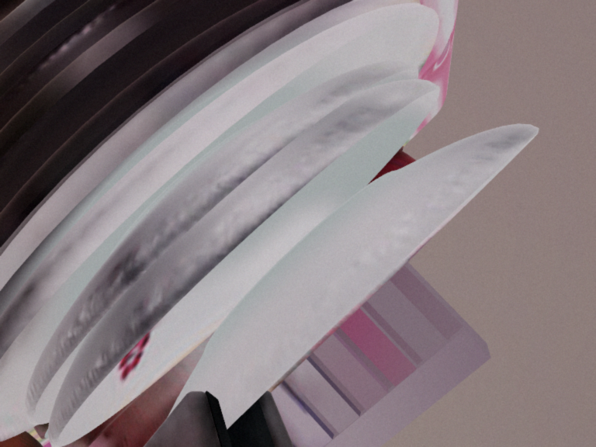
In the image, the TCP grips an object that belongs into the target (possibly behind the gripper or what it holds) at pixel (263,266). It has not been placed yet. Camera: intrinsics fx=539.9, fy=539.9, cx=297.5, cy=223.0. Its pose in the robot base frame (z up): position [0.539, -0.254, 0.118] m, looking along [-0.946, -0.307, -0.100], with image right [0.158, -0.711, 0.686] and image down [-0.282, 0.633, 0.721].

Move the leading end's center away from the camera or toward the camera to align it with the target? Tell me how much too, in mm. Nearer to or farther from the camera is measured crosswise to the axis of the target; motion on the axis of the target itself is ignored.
Hard to tell from this view: probably between 13.0 mm toward and 2.0 mm away. A closer look or another angle would help.

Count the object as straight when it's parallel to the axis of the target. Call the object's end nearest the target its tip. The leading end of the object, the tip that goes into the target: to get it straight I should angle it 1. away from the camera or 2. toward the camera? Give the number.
2

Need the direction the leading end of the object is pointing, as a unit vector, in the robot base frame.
[-0.09, -0.02, -1.00]

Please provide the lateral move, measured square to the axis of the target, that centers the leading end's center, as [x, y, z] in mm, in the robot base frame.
[-2.0, 10.0, 0.0]

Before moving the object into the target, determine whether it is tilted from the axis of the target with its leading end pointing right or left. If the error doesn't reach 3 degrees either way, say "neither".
neither

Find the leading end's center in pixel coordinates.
(305, 265)

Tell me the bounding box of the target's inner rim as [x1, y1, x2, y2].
[60, 93, 436, 441]

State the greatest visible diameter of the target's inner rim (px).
511 px

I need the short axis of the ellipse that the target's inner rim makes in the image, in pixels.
49 px

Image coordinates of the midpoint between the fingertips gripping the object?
(206, 422)

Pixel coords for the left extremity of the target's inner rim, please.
(88, 430)

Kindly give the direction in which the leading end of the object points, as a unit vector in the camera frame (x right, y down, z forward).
[-0.68, -0.71, 0.19]

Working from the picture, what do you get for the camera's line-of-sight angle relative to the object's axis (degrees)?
83 degrees

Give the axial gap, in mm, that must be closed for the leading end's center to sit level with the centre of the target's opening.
9.2 mm

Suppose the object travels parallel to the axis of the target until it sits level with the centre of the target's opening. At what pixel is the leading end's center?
(286, 245)

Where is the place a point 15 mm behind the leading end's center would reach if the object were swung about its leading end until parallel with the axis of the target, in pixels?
(337, 299)

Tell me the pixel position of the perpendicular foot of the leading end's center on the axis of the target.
(282, 287)
